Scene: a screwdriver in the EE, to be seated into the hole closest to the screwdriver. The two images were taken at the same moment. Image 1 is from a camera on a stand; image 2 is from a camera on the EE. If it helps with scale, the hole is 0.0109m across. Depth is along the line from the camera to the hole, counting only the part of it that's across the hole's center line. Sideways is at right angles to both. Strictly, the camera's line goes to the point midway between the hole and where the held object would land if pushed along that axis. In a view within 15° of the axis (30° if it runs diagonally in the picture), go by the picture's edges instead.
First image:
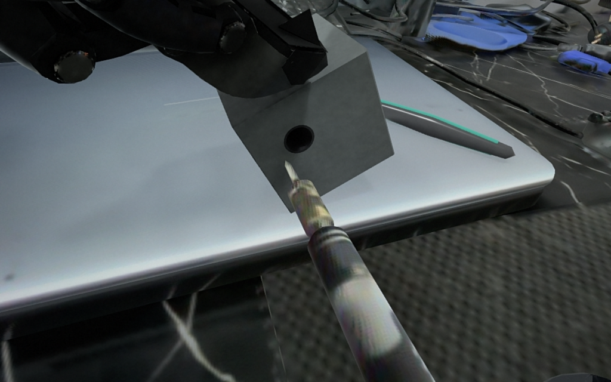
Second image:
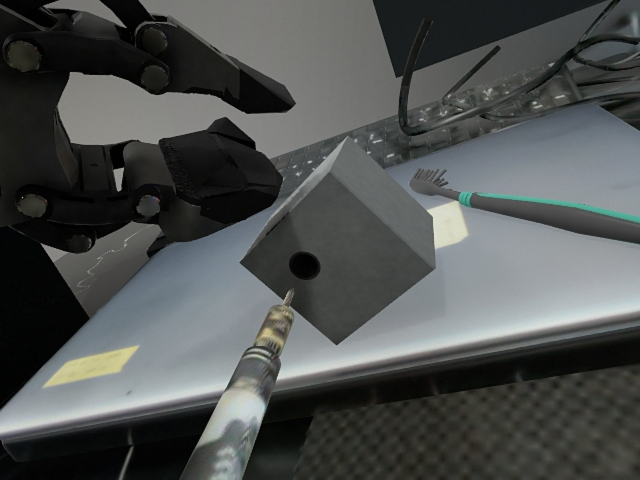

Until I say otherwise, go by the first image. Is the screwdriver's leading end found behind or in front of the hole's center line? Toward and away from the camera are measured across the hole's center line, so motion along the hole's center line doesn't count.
Behind

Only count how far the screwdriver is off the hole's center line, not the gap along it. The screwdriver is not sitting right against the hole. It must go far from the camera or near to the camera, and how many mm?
Near to the camera, by 2.4 mm.
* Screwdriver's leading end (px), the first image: (285, 160)
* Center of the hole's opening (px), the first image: (299, 139)
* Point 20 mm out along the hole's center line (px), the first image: (317, 167)
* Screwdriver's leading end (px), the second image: (293, 288)
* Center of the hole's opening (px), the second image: (304, 265)
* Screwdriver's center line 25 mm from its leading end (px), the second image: (276, 325)
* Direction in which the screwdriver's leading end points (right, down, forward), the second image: [0.18, -0.46, 0.87]
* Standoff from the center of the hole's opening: 3.9 mm
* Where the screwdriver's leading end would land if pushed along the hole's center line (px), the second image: (295, 283)
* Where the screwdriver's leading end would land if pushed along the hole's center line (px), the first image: (282, 155)

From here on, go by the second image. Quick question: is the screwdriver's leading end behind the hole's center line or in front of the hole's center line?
Behind

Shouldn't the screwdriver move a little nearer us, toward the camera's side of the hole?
Yes
